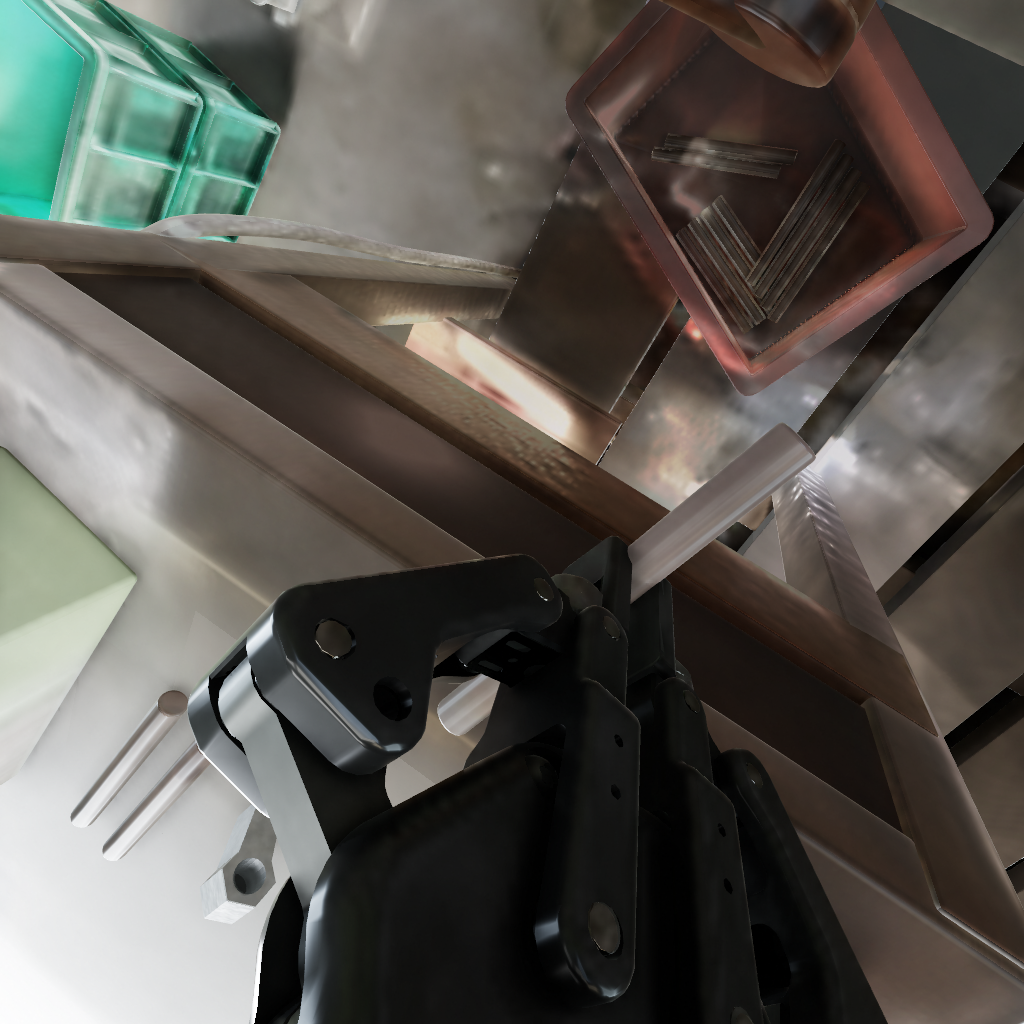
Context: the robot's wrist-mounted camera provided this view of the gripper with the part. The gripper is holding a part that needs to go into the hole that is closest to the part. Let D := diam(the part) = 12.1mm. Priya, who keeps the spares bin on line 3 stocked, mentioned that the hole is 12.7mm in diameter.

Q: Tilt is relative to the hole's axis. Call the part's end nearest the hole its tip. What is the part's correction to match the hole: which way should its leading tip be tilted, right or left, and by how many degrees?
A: Right, 5 degrees
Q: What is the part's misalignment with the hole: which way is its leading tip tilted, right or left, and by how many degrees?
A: Left, 5 degrees
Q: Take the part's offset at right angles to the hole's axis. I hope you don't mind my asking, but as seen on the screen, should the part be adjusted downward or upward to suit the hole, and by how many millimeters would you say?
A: Downward, 6.2 mm
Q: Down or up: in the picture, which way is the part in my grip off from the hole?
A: up
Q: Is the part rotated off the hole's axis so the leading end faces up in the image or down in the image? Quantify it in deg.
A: Down, 7°
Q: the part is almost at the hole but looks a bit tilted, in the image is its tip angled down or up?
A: its tip is angled down.
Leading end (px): [451, 718]
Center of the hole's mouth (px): [249, 875]
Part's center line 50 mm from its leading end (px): [570, 622]
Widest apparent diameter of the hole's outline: 37 px
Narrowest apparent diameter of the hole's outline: 32 px
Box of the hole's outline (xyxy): [233, 857, 265, 894]
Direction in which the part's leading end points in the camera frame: [-0.70, 0.64, 0.32]
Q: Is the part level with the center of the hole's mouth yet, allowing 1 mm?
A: No
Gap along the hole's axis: 126.2 mm
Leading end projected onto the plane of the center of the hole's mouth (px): [266, 862]
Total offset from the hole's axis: 8.0 mm
